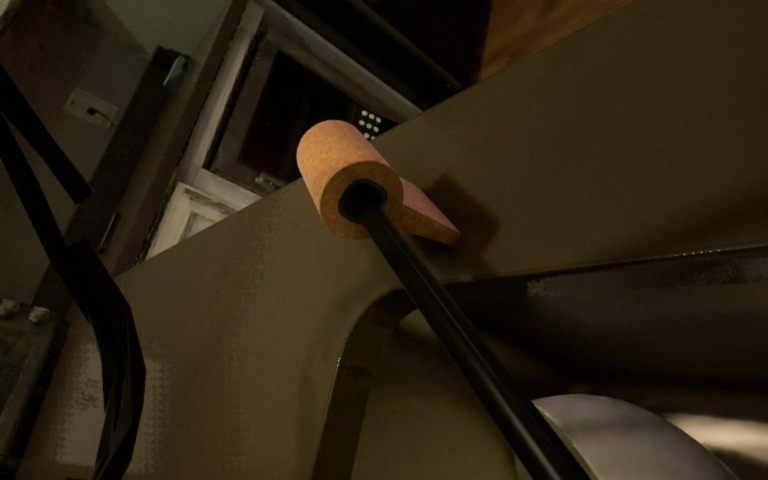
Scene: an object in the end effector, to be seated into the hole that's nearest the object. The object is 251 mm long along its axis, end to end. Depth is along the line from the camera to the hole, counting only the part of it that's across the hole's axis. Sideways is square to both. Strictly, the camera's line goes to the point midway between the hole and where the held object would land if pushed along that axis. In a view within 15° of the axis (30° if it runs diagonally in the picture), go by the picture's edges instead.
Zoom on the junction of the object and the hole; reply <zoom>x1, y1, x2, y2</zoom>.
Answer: <zoom>290, 150, 410, 270</zoom>
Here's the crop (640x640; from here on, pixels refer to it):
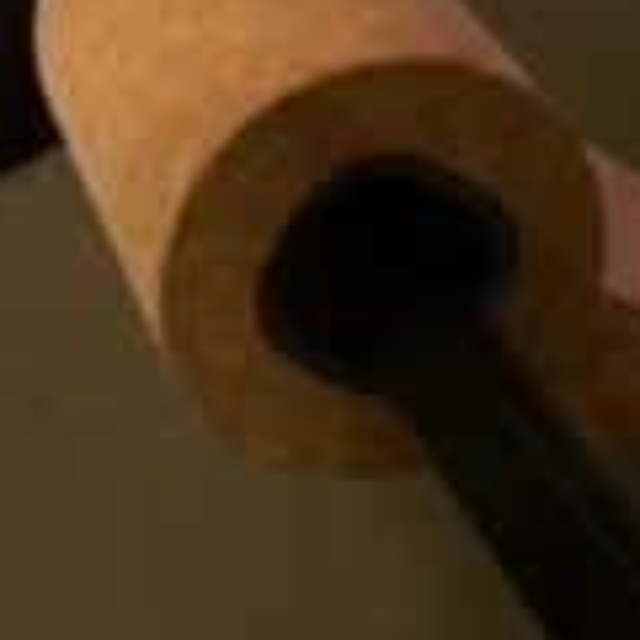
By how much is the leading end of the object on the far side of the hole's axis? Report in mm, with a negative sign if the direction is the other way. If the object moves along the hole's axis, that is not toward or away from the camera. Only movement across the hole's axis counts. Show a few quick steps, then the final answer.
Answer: Leading end at (431, 346), hole at (389, 278)
Gap along the axis ≈ 3.4 mm
Pushed straight in, it lands at (415, 321)
Its miss has a component of 50.6 px to the far side
Scale that way ≈ 14.0 px/mm
Offset = 50.6 / 14.0 = 3.6 mm
=> +3.6
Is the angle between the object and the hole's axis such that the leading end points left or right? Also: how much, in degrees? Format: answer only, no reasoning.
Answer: Left, 2°
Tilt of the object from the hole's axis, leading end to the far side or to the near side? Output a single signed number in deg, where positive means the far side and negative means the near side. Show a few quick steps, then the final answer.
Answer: Leading end at (431, 346)
20 mm back along its center line: (556, 519)
If it were straight, that would be at (541, 515)
The difference has a component of 12.0 px to the far side
At about 14.67 px/mm, that's 12.0 / 14.67 = 0.8 mm
Its back end leans asin(0.8 / 20) = 2° that way, so its leading end points to the near side
=> -2
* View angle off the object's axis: 35°
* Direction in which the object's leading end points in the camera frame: [-0.36, -0.51, 0.78]
